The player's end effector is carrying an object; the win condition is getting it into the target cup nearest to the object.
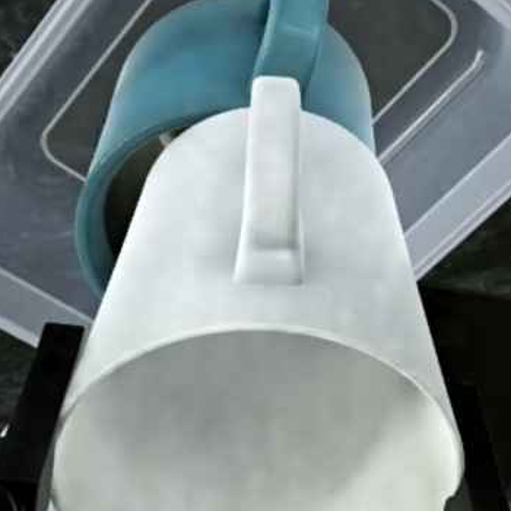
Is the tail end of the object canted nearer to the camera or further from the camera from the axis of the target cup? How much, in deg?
Nearer, 1°
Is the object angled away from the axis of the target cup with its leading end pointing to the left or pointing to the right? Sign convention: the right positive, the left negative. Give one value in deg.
0
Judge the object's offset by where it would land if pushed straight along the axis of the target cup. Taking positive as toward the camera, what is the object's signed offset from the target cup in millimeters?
+10.4 mm
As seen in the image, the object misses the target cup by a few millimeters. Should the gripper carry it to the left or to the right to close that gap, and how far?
To the left, 9.2 mm
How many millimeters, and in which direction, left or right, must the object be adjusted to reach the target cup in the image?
9.2 mm, left
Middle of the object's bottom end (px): (268, 217)
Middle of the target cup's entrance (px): (230, 245)
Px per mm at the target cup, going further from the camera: 3.1
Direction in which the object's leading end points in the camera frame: [-0.03, -0.47, 0.88]
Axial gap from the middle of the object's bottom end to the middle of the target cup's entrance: 0.0012 m
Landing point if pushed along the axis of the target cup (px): (268, 215)
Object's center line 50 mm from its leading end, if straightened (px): (262, 355)
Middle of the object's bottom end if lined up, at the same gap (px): (230, 247)
